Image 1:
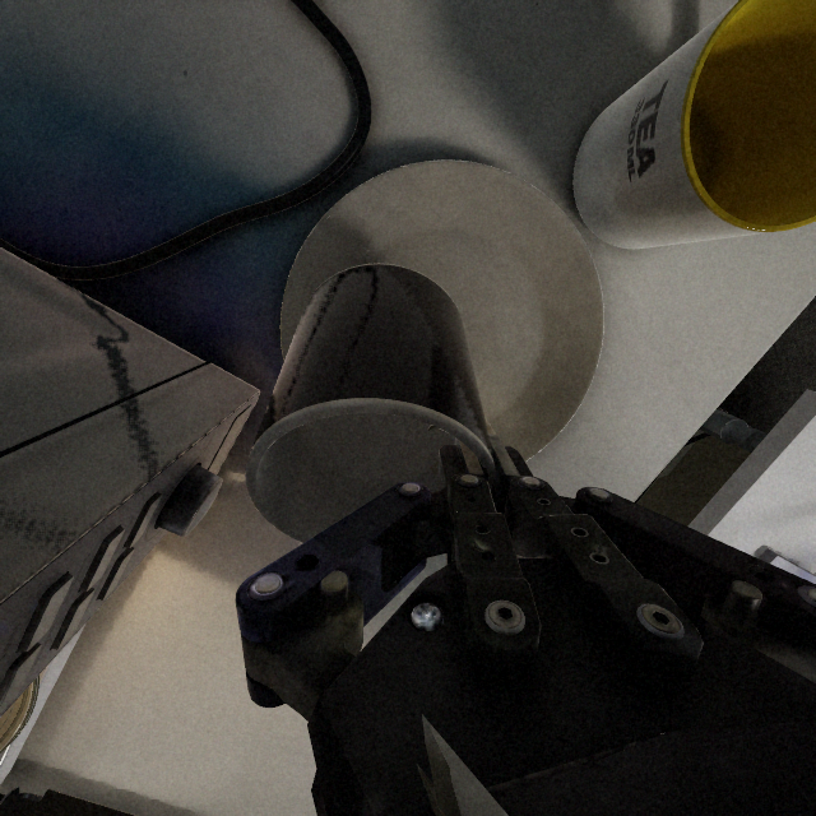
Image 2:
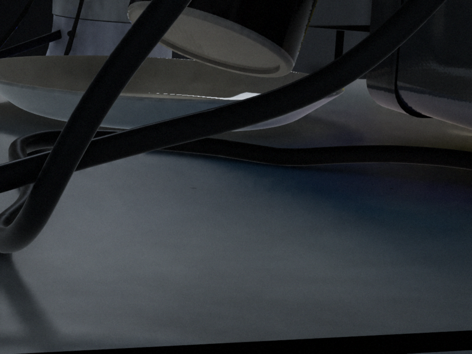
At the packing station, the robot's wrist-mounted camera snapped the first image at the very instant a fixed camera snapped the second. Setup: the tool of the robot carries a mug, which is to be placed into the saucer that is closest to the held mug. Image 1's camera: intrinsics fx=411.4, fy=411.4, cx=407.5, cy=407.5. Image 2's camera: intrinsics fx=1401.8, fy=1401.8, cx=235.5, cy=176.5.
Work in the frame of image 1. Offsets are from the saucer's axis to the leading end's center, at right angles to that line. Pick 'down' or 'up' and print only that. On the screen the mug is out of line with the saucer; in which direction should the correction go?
down
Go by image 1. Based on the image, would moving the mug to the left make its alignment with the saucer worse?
Yes
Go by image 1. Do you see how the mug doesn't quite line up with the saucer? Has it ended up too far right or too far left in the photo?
It's ended up too far left.
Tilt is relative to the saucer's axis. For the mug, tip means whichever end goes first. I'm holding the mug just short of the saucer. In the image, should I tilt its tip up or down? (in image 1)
Down
